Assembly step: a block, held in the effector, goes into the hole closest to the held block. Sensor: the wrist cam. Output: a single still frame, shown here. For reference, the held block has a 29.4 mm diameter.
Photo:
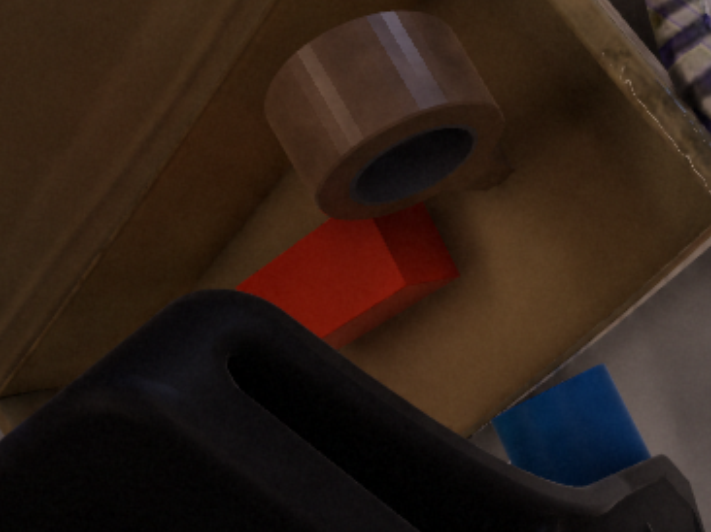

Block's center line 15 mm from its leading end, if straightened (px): (580, 446)

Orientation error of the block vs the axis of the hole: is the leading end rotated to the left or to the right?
Right
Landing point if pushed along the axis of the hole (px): (417, 166)
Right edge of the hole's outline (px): (472, 137)

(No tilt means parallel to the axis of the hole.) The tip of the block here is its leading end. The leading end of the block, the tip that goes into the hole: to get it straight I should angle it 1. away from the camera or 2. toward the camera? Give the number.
2

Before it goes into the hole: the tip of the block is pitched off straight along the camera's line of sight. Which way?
Away from the lens
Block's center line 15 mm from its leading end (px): (576, 449)
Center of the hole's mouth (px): (416, 166)
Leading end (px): (547, 390)
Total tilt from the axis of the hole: 5 deg
